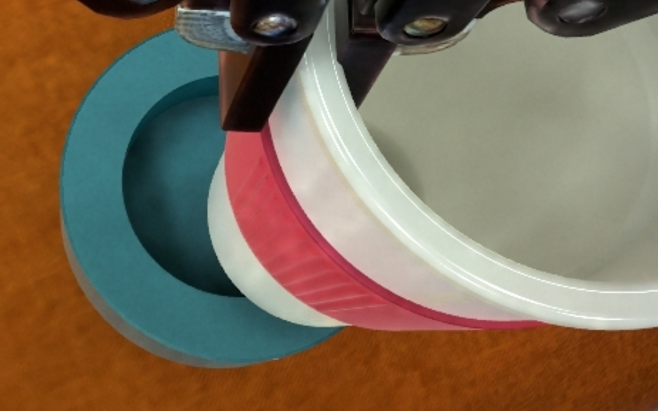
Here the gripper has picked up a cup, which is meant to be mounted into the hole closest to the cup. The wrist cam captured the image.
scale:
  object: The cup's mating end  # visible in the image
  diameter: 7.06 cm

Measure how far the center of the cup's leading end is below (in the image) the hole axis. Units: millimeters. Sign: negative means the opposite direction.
+10.7

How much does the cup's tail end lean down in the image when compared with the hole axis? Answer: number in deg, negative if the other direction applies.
+1
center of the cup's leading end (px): [316, 215]
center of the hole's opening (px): [235, 182]
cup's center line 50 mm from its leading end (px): [365, 180]
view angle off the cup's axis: 18°
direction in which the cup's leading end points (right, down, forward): [-0.06, 0.24, 0.97]
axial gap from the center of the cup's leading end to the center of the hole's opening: 2.8 mm
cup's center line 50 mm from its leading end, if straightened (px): [364, 177]
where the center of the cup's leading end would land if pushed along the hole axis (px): [314, 217]
